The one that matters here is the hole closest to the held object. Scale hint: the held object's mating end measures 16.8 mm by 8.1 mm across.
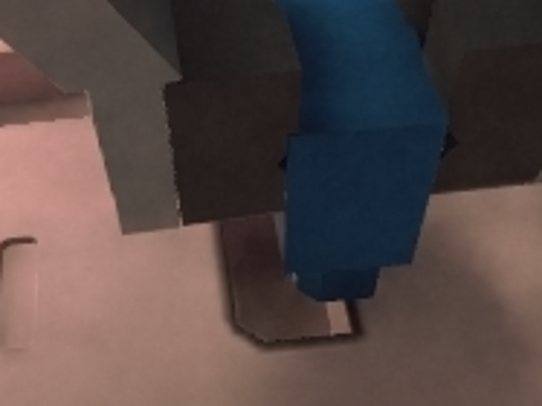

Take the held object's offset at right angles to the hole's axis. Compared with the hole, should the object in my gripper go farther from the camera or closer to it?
It should go closer to the camera.

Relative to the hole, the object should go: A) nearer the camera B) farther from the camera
A

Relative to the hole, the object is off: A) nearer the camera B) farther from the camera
B

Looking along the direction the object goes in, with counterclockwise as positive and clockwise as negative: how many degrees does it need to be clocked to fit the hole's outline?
2°

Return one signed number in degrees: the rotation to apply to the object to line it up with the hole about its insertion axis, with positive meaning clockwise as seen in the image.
-2

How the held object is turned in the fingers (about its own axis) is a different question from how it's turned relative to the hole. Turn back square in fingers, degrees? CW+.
-3°

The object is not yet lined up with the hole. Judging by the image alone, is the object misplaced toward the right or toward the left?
Toward the right

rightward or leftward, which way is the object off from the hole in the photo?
rightward
